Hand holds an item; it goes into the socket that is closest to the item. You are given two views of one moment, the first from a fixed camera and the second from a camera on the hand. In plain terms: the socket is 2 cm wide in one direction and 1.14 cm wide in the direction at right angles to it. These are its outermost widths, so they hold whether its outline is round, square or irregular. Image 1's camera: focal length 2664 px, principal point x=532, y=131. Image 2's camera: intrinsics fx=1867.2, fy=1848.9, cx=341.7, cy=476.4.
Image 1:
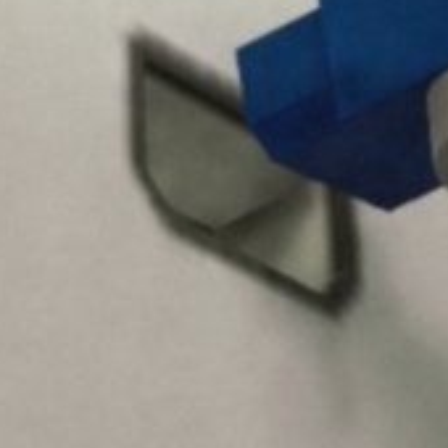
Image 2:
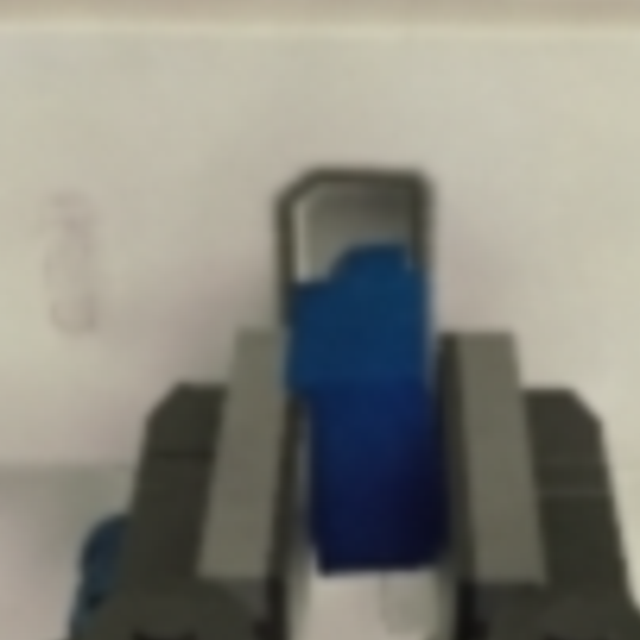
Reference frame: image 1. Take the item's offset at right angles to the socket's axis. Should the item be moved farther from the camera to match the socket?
No

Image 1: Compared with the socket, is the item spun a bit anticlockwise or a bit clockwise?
anticlockwise

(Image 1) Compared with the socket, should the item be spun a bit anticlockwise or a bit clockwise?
clockwise

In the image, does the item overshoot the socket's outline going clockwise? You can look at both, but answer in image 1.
No.

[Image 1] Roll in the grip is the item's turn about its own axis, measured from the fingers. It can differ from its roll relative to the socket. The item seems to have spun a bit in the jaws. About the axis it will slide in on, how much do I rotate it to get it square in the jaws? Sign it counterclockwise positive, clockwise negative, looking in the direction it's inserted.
-7°

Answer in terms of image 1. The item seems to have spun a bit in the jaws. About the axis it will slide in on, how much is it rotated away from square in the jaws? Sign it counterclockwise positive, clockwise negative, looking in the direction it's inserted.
7°
